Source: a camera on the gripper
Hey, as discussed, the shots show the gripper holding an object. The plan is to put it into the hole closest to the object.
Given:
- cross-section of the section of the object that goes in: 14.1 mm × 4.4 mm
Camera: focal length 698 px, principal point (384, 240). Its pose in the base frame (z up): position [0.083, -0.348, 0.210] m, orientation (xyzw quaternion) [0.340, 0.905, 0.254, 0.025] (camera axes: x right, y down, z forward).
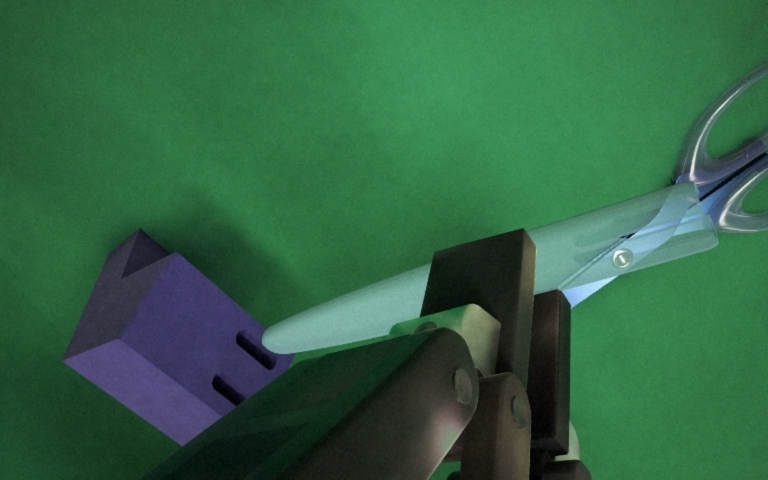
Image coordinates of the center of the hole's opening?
(256, 349)
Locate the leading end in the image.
(265, 344)
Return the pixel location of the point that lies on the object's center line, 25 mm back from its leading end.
(338, 322)
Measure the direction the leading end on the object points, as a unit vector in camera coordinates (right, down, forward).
[-0.82, 0.29, 0.49]
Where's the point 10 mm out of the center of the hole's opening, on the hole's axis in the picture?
(279, 342)
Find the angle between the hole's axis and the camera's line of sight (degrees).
39
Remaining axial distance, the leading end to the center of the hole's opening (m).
0.004 m
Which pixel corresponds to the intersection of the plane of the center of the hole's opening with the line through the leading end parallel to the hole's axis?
(256, 346)
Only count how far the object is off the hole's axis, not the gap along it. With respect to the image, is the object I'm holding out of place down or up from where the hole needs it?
up
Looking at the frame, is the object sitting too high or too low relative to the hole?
Too high
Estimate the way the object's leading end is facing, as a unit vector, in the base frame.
[0.91, -0.12, -0.39]
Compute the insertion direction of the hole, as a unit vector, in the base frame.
[0.87, 0.00, -0.50]
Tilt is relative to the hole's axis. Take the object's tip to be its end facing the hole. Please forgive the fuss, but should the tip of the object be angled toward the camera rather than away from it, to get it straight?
No
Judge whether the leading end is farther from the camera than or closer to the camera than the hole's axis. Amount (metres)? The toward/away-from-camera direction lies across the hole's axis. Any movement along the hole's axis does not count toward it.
0.000 m
